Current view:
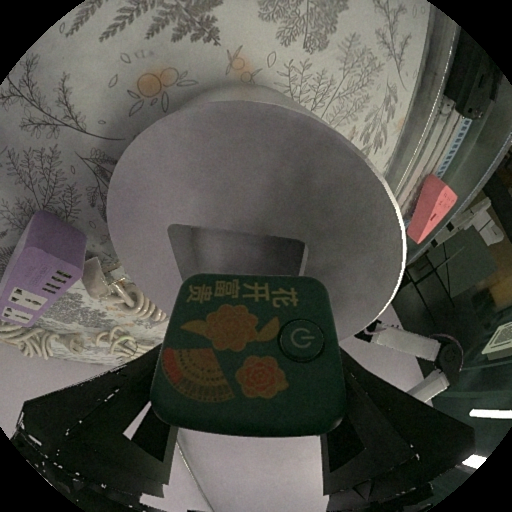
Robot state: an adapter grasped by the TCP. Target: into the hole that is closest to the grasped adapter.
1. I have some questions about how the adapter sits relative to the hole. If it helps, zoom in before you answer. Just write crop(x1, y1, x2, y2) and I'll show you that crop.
crop(130, 170, 430, 470)
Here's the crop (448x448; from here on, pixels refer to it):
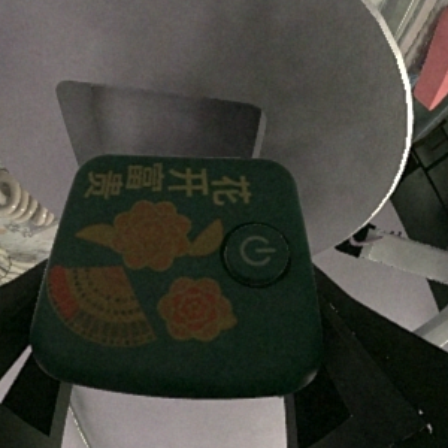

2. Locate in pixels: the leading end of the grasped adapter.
(186, 208)

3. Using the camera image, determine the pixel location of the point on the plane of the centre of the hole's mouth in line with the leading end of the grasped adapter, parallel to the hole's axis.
(189, 197)

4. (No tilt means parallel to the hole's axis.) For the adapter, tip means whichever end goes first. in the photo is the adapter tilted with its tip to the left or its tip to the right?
left

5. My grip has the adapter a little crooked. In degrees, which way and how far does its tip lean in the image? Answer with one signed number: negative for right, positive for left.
10°

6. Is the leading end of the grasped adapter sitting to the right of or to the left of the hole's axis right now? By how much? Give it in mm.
right, 12.7 mm

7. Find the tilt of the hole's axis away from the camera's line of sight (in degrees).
51 degrees

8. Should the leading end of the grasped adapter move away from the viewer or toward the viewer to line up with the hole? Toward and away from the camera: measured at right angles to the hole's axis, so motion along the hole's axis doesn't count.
toward

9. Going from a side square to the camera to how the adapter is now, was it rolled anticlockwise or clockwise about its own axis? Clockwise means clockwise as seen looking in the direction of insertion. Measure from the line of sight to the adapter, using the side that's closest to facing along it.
anticlockwise

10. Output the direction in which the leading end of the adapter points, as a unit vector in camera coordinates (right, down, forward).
[0.04, -0.68, 0.73]

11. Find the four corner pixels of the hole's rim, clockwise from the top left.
(52, 78), (270, 106), (238, 234), (91, 204)

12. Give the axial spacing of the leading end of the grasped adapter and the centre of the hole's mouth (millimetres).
4.8 mm

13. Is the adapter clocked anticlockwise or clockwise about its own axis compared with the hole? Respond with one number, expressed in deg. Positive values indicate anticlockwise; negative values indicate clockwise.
1

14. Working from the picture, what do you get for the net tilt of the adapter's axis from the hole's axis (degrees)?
10 degrees
